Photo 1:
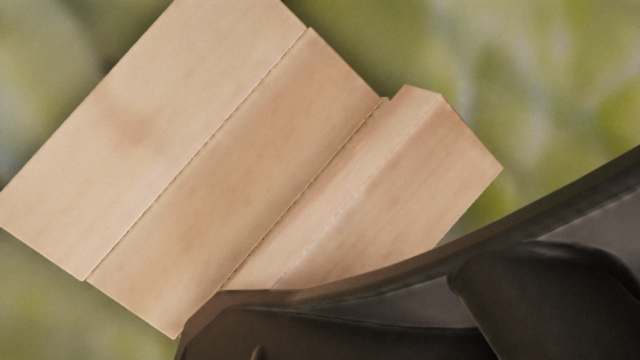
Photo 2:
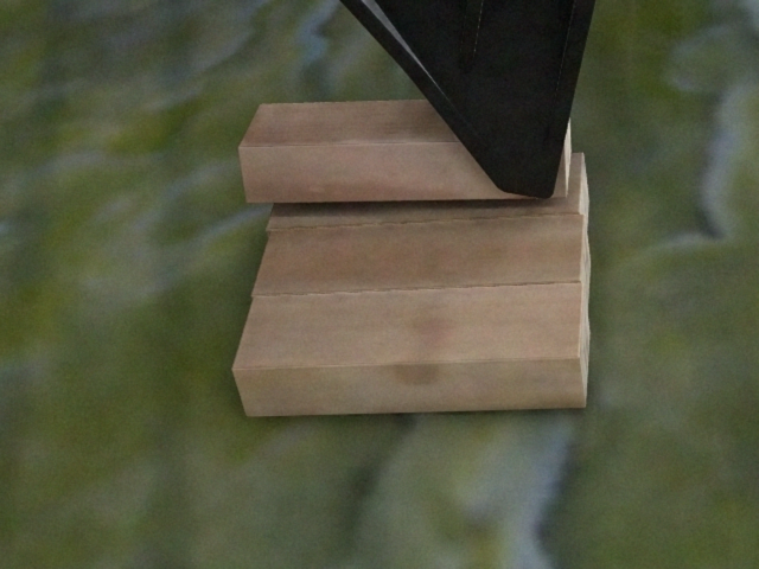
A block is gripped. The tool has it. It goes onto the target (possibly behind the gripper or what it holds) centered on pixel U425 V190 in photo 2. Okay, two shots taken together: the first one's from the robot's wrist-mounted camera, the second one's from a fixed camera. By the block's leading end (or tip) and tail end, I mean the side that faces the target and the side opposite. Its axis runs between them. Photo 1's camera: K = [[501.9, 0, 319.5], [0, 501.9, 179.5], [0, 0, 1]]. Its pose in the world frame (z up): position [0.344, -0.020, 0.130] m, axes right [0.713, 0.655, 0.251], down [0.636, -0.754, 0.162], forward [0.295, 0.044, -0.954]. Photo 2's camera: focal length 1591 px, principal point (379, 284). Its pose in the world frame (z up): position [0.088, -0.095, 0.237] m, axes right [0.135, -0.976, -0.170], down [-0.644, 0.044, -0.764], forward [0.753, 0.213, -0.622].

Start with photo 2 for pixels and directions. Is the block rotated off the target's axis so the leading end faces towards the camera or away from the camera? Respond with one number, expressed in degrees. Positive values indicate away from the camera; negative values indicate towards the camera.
-9
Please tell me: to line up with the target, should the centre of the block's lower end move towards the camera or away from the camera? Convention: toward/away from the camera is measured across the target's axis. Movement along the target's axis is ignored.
away
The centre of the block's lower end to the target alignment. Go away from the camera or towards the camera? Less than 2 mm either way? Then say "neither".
neither
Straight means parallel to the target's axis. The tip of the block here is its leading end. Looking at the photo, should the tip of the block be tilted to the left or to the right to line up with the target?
To the right.
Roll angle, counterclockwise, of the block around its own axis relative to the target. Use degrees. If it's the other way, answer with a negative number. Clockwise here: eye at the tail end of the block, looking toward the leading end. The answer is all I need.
1
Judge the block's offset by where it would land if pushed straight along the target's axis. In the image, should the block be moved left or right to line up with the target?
Right
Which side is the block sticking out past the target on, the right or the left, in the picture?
left
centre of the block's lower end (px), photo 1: (329, 239)
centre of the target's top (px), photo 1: (320, 245)
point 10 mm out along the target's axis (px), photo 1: (332, 258)
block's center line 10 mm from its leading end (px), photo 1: (345, 258)
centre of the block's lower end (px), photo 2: (410, 177)
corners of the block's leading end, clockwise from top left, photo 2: (266, 158), (571, 151), (566, 198), (245, 204)
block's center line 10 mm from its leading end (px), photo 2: (406, 139)
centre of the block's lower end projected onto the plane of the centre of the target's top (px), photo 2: (413, 194)
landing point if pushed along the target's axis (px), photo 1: (323, 233)
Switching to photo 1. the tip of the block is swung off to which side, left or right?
left
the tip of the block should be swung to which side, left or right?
right
